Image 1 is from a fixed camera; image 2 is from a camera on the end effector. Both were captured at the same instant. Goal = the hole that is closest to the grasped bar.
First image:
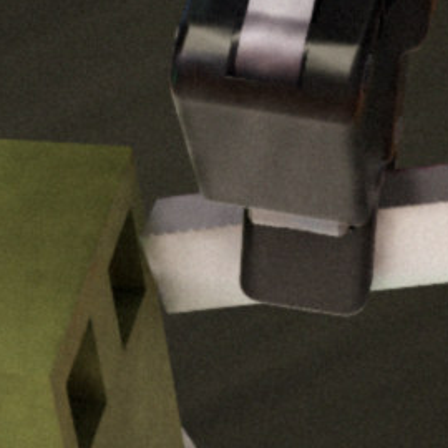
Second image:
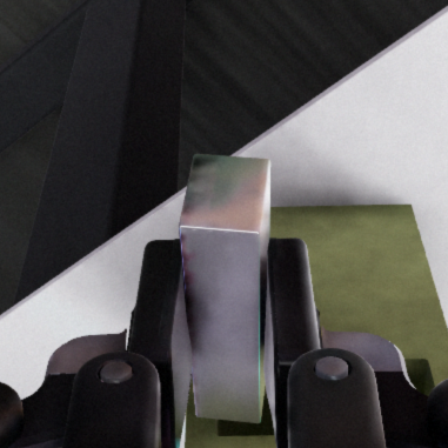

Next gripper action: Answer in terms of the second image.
Tilt the grasped bar's back end 13° farther from the camera, pivoting on its leading end. Turn it 8° counterclockwise, as seen from its back end. Move the grasped bar 4.6 mm right and 1.8 mm farther from the camera. Then guide it straight in.

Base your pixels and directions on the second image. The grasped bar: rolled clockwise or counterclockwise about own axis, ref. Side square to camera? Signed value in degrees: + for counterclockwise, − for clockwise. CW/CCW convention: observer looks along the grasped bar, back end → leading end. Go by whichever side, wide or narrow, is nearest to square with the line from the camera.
-9

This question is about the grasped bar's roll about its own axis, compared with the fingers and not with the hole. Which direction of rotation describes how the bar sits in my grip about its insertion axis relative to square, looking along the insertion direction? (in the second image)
Clockwise

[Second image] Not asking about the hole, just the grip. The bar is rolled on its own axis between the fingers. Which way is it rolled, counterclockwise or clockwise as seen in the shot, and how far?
Clockwise, 8°
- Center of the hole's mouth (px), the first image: (127, 279)
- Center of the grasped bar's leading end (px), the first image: (160, 256)
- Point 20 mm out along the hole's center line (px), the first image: (236, 286)
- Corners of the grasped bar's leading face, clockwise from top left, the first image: (156, 197), (184, 274), (164, 315), (136, 237)
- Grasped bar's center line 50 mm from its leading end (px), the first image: (428, 224)
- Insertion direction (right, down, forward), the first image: [-0.96, -0.06, 0.27]
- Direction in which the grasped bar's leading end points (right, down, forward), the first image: [-0.91, 0.11, 0.40]
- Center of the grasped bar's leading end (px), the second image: (233, 385)
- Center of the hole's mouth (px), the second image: (256, 396)
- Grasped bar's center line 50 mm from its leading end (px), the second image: (226, 224)
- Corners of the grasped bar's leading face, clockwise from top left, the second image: (207, 347), (269, 353), (260, 425), (195, 418)
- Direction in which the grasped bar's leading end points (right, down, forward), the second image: [0.05, 0.70, 0.71]
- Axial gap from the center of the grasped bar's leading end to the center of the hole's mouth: 5.2 mm
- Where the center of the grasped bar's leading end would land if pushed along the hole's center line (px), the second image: (233, 403)
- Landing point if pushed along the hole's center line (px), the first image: (132, 254)

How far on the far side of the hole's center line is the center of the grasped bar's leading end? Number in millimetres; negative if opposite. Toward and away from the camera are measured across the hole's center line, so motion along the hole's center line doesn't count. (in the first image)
2.2
